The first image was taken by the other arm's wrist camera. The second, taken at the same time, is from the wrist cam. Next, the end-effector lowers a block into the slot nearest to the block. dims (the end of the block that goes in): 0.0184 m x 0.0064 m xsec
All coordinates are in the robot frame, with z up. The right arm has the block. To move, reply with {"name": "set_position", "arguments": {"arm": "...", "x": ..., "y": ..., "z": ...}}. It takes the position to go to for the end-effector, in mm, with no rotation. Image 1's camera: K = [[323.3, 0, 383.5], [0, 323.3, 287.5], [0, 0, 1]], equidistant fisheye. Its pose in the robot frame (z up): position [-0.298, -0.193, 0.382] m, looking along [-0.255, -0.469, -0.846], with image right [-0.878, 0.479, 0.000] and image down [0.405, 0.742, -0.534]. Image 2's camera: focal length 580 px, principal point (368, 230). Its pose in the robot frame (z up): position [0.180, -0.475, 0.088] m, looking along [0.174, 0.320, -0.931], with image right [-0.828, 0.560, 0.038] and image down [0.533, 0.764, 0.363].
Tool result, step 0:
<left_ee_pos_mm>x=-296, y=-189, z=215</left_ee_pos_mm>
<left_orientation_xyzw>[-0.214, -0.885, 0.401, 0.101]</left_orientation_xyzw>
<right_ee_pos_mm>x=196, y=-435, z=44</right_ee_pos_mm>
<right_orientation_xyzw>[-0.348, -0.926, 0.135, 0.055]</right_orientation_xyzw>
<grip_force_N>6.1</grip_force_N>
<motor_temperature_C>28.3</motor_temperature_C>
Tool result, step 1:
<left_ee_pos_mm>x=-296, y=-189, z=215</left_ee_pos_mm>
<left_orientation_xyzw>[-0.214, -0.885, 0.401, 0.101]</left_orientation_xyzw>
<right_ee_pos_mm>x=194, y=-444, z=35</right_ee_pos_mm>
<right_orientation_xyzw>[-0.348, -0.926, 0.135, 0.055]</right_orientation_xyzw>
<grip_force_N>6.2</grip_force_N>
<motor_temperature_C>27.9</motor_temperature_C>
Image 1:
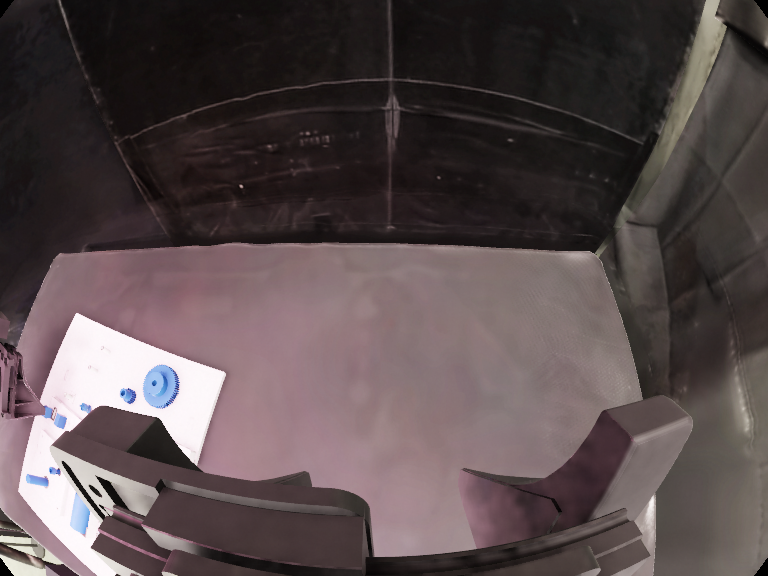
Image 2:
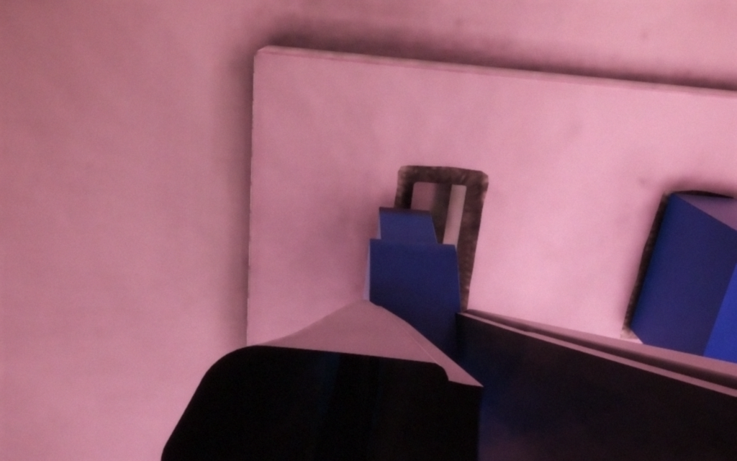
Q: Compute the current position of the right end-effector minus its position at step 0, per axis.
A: x=-2, y=-9, z=-9

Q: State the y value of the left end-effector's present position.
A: -189
